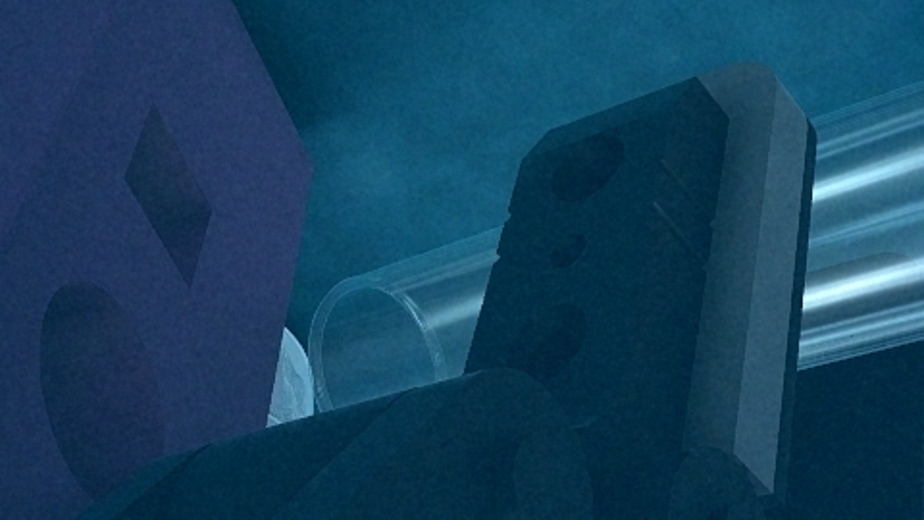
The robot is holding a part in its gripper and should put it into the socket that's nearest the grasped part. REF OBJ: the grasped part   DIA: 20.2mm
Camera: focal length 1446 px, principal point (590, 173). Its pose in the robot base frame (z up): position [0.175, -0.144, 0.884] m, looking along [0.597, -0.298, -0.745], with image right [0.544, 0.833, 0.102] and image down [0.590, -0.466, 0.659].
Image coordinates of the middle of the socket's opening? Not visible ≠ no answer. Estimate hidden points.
(106, 395)
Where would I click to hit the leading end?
(376, 373)
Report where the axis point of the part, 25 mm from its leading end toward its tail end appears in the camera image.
(575, 314)
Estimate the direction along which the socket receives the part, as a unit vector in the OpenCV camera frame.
[-0.96, 0.27, 0.11]
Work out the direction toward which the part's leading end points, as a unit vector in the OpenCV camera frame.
[-0.81, 0.29, 0.50]
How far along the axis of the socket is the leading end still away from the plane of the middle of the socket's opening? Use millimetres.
28.8 mm
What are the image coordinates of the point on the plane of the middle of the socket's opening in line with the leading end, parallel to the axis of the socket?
(117, 444)
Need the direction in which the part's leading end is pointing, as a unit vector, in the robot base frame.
[0.03, -0.96, -0.27]
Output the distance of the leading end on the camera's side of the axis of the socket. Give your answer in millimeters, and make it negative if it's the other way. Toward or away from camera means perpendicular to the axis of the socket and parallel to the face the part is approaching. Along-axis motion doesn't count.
0.3
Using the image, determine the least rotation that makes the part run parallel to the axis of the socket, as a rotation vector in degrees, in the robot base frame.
[-15, 5, -18]
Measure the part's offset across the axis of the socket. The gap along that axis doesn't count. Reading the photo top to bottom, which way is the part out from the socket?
Toward the bottom
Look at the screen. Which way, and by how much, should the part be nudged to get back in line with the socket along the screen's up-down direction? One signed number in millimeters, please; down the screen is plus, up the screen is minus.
-5.2 mm
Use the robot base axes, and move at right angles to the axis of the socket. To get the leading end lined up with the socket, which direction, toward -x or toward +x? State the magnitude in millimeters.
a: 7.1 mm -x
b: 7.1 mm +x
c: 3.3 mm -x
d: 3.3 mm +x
c
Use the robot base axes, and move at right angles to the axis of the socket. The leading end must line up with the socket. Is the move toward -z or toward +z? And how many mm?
3.9 mm -z
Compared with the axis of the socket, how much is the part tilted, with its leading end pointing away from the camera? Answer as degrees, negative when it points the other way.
24
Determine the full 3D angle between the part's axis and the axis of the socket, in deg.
24
